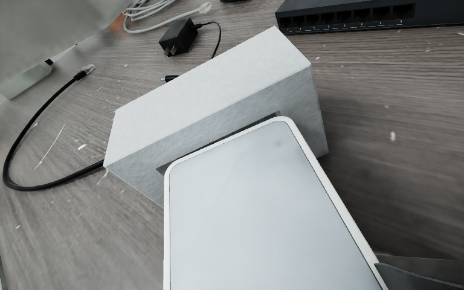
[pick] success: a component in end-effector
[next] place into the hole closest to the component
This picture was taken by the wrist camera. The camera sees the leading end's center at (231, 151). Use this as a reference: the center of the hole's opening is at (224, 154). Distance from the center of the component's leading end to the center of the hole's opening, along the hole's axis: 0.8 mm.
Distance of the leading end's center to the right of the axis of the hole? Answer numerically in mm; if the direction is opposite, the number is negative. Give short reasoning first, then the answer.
Leading end at (231, 151), hole at (224, 154)
Gap along the axis ≈ 0.8 mm
Pushed straight in, it lands at (230, 150)
Its miss has a component of 7.3 px right
Scale that way ≈ 1.84 px/mm
Offset = 7.3 / 1.84 = 4.0 mm
Answer: 4.0

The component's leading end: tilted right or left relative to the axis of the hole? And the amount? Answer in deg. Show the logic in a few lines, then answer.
Leading end at (231, 151)
50 mm back along its center line: (255, 240)
If it were straight, that would be at (256, 241)
The difference has a component of 0.9 px left
At about 2.55 px/mm, that's 0.9 / 2.55 = 0.4 mm
Its back end leans asin(0.4 / 50) = 0° that way
Answer: 0 deg
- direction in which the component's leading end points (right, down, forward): [-0.19, -0.68, 0.71]
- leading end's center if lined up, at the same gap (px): (224, 155)
